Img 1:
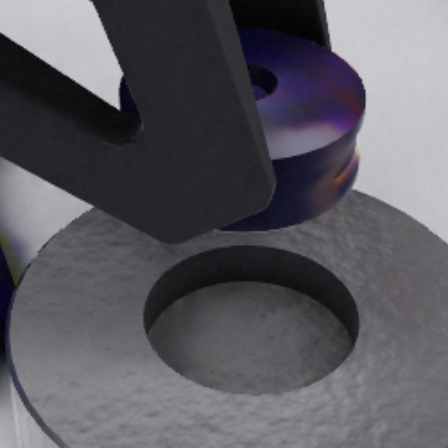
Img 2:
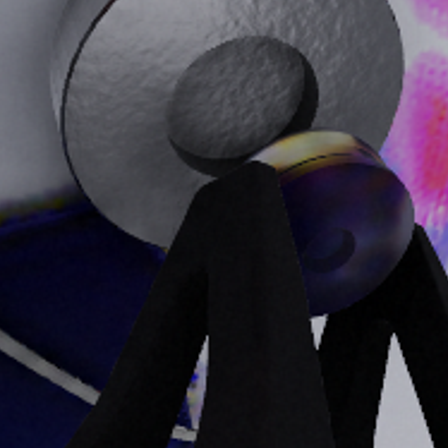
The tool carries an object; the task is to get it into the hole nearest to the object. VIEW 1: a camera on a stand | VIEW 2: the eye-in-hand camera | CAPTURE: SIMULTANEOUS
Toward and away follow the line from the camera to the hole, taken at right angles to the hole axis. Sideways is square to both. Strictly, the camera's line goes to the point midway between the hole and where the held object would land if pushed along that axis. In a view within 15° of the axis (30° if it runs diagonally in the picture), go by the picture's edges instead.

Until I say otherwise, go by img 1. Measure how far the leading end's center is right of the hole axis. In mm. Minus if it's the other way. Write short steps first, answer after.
Leading end at (239, 165), hole at (251, 315)
Gap along the axis ≈ 25.5 mm
Pushed straight in, it lands at (233, 321)
Its miss has a component of 17.0 px left
Scale that way ≈ 7.65 px/mm
Offset = 17.0 / 7.65 = 2.2 mm
=> -2.2
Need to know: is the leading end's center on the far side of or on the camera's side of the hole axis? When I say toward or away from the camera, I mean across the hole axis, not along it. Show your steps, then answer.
Img 1: leading end at (239, 165), hole at (251, 315)
Img 2: leading end at (301, 205), hole at (244, 110)
Let g be the gap along the axis, d the offset away from img 1's camera, and s the offset to the right in img 1
s ≈ -2.2 mm
In img 1 it looks 17.5 mm out along the axis: 0.72 g + 0.69 d + 0.01 s = 17.5
In img 2 it looks 16.6 mm out along the axis: 0.57 g - 0.62 d - 0.54 s = 16.6
Solving: g = 25.6 mm, d = -1.3 mm
=> Camera's side
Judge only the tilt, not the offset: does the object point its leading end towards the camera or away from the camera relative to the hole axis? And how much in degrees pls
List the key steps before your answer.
If it were straight, the object would be seen about 53° from end-on
It's seen about 55° from end-on
Its tail end leans 55 - 53 = 2° away from the camera, so its leading end points towards the camera
=> Towards, 2 degrees
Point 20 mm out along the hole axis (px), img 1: (256, 195)
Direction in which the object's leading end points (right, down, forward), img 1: [-0.01, 0.78, 0.62]
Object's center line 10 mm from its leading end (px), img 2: (326, 245)
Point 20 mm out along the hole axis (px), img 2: (285, 172)
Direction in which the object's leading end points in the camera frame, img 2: [-0.26, -0.47, 0.84]
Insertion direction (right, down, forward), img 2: [-0.29, -0.47, 0.83]
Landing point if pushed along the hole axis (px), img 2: (247, 122)
